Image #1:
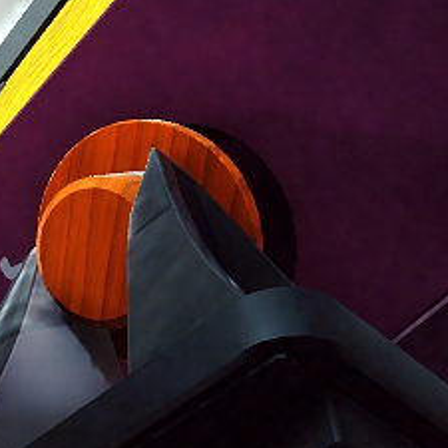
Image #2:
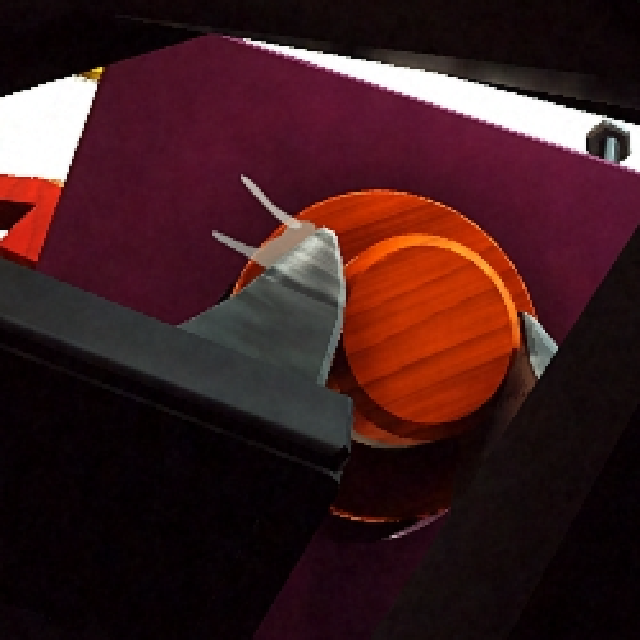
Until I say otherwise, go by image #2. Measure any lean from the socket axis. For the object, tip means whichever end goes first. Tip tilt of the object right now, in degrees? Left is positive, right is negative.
+3°
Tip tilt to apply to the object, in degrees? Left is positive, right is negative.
-3°
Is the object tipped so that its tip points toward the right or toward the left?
Its tip points toward the left.
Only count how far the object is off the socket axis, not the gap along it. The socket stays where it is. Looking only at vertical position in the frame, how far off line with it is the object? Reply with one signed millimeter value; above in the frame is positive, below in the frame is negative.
+1.3 mm
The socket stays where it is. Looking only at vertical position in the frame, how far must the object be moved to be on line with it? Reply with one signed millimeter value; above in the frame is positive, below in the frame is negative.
-1.3 mm
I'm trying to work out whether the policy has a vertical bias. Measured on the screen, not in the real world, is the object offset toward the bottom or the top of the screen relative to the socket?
Top
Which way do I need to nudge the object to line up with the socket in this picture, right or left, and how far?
Left, 0.7 mm
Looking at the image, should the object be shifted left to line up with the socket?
Yes
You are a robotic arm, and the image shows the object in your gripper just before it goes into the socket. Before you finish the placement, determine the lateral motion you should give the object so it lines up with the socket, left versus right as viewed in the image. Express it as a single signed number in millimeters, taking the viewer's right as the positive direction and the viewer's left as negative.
-0.7 mm
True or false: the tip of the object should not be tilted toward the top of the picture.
True
